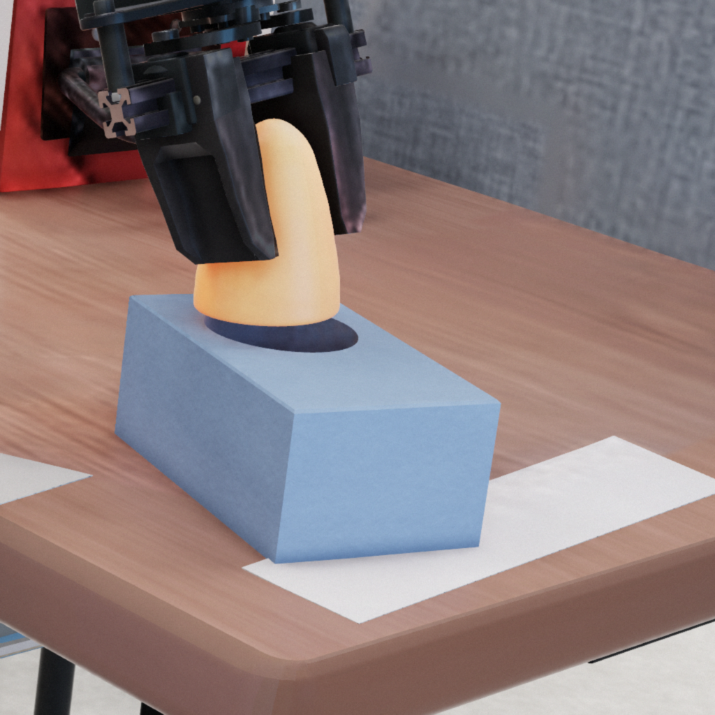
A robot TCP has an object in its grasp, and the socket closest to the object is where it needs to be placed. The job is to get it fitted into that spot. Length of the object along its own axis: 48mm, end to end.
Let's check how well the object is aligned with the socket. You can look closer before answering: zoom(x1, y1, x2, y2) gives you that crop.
zoom(70, 20, 420, 370)
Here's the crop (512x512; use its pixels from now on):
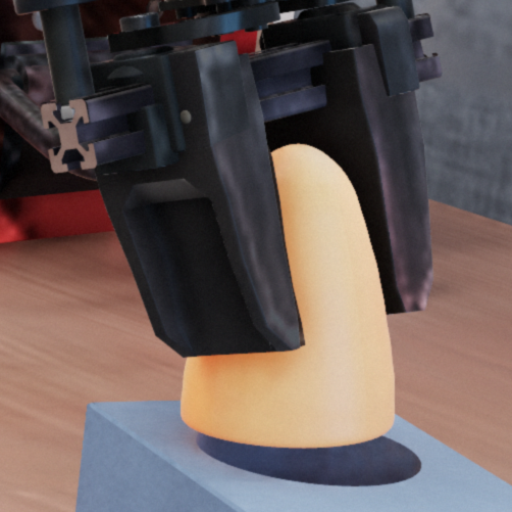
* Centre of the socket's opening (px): [308, 450]
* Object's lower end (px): [287, 421]
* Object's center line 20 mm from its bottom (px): [291, 306]
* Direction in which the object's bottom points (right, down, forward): [-0.04, 0.96, 0.29]
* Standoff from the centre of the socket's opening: 4.7 mm
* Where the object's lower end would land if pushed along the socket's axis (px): [284, 447]
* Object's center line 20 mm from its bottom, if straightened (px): [301, 307]

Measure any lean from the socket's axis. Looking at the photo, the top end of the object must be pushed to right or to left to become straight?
right

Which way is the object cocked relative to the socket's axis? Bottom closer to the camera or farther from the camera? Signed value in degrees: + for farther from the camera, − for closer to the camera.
0

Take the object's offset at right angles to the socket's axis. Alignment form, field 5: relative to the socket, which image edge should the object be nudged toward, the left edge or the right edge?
Right edge

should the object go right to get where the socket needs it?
yes
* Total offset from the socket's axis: 4.3 mm
